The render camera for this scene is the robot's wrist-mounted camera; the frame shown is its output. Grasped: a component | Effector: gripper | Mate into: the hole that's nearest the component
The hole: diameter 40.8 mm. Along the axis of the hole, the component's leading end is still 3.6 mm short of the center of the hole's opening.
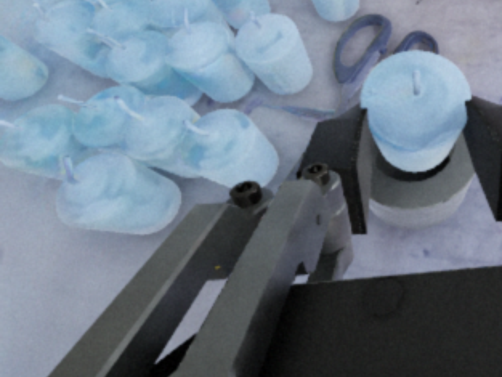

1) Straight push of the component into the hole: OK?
No. Swing the component's tail end 4° farther from the camera, pivoting on its bottom. Move the component 1.8 mm left. Then slide it straight in.
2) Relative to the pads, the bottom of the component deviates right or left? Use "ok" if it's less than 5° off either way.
ok
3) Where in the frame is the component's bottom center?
(415, 137)
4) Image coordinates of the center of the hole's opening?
(411, 139)
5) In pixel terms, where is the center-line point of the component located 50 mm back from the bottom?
(416, 83)
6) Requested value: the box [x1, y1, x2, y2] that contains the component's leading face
[378, 103, 451, 172]
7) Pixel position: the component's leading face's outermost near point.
(417, 172)
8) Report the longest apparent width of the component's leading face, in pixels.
73 px
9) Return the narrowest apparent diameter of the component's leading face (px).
69 px
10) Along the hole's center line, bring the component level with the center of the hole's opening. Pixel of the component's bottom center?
(415, 140)
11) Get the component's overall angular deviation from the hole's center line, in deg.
5°
